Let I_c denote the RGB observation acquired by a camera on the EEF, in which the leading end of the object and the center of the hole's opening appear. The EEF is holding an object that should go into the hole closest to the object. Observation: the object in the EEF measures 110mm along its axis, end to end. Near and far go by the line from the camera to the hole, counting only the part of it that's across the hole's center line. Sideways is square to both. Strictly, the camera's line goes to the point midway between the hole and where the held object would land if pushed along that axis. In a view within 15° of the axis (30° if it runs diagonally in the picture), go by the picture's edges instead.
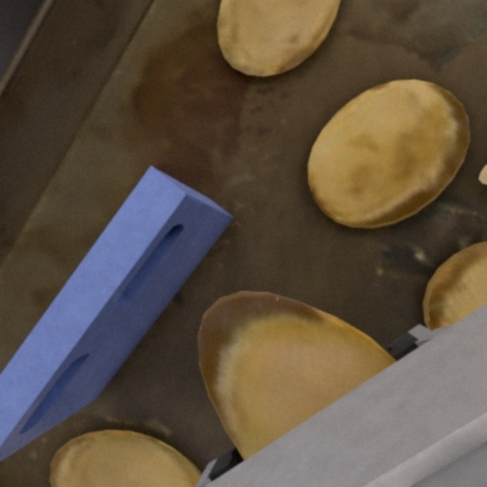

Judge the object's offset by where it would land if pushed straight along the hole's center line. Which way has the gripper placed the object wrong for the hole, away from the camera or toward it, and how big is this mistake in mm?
Toward the camera, 8.9 mm.

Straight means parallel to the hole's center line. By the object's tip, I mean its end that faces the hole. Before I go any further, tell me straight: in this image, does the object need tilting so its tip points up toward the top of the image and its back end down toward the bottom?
No

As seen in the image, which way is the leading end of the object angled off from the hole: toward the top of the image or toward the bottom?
top

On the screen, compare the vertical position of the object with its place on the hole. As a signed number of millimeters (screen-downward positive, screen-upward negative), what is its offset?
-4.3 mm

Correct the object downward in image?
Yes

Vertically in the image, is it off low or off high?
High

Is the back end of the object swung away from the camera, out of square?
Yes

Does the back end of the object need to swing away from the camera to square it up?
No
